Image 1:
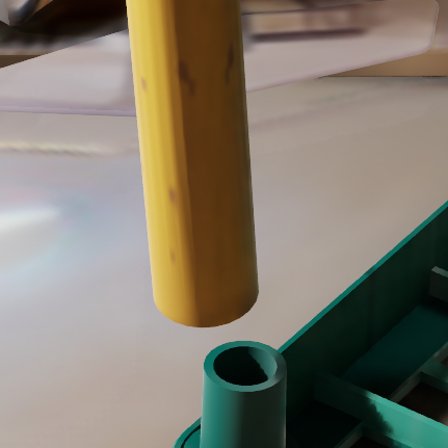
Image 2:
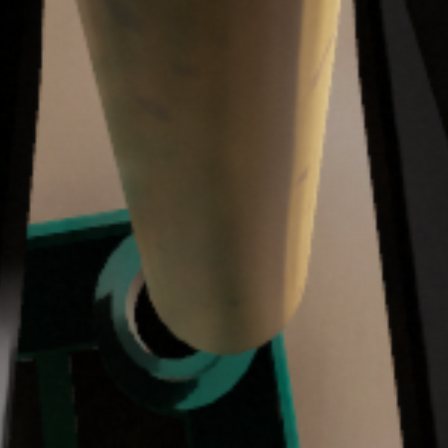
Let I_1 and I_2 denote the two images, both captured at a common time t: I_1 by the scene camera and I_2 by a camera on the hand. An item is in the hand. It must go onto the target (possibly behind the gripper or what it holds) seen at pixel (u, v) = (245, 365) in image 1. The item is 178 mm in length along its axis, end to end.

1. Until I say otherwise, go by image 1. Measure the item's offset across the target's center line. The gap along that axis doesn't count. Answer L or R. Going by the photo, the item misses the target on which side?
L
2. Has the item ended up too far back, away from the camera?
Yes
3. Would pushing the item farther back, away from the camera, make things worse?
Yes
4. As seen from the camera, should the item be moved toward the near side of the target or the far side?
near
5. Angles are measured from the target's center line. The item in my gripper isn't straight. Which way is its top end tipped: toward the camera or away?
Toward the camera.
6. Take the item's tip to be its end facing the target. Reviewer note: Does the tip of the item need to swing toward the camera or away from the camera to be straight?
The tip needs to swing 5° toward the camera.
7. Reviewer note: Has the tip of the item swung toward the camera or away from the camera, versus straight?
The tip has swung 5° away from the camera.
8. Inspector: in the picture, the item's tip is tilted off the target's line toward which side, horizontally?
Right
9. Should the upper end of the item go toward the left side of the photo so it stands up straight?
No
